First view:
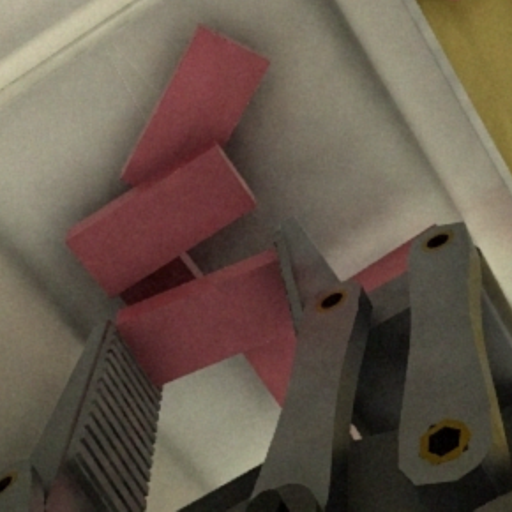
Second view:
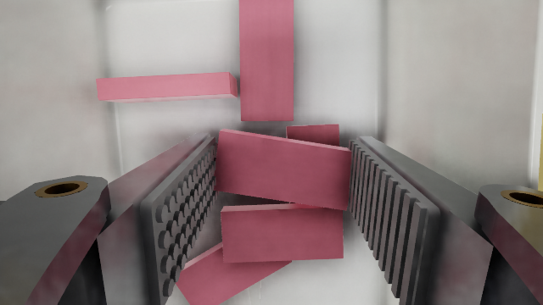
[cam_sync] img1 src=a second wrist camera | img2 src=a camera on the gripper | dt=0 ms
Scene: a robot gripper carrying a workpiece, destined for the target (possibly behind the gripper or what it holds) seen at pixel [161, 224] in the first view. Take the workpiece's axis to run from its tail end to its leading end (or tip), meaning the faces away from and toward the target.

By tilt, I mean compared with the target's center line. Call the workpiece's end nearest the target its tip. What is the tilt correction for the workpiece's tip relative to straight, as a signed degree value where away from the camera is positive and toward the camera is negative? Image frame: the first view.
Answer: -4°

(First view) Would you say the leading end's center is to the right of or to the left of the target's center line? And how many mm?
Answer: Right, 12.3 mm

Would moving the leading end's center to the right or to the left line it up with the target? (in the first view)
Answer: Left

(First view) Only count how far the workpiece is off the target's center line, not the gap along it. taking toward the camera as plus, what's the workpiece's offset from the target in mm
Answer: -23.6 mm

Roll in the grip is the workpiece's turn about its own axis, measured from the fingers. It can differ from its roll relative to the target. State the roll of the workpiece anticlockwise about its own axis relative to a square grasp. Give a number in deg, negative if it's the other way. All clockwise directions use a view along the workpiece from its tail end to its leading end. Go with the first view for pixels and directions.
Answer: -8

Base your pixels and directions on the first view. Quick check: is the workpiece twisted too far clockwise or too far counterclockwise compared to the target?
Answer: clockwise

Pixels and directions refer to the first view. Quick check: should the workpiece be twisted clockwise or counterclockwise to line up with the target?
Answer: counterclockwise

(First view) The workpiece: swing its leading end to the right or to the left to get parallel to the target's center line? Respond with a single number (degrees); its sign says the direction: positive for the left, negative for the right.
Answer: 2

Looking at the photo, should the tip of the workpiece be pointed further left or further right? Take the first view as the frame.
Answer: It should be pointed further left.
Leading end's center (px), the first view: (215, 309)
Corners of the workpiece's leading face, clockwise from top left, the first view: (118, 310), (282, 243), (309, 309), (148, 374)
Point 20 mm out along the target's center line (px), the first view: (161, 264)
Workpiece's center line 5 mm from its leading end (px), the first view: (215, 319)
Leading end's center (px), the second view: (283, 166)
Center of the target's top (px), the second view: (282, 235)
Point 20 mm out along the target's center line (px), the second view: (284, 260)
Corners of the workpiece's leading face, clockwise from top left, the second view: (223, 128), (353, 148), (341, 203), (216, 183)
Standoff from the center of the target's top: 3.8 mm
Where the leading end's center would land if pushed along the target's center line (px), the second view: (283, 164)
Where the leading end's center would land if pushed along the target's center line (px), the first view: (214, 301)

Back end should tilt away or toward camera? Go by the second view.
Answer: toward

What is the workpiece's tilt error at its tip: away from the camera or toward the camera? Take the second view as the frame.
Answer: The tip is off by 5° toward the camera.
